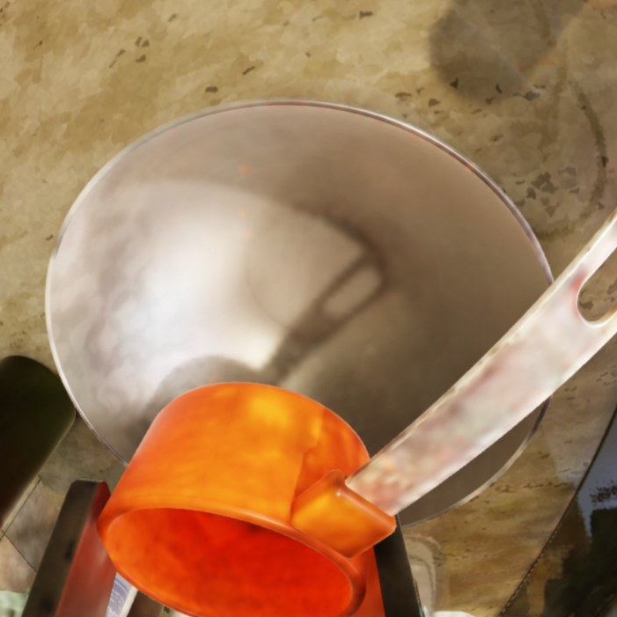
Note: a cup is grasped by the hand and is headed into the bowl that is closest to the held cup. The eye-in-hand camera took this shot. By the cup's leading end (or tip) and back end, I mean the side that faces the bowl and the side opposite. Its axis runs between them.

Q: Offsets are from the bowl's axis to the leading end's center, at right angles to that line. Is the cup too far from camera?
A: Yes
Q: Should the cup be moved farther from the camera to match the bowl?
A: No
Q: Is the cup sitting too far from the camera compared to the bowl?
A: Yes
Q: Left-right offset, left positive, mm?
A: 1.6 mm
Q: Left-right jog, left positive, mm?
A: -1.6 mm
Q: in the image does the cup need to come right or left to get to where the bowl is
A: right
